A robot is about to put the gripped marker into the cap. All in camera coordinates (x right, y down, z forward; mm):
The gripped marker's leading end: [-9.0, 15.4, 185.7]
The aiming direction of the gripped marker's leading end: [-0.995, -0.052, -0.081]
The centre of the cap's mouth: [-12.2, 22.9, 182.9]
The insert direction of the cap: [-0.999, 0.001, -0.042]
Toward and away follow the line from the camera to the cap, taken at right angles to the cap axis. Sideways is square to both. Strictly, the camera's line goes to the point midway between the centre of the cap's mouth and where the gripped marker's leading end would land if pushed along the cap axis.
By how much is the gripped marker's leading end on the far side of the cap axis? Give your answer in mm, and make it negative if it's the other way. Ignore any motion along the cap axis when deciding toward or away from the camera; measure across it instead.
1.9
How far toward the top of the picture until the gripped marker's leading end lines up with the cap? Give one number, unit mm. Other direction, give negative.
-7.8
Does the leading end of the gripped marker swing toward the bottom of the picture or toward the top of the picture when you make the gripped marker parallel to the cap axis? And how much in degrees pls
2.8° down
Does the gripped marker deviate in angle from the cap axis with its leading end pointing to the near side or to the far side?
near side
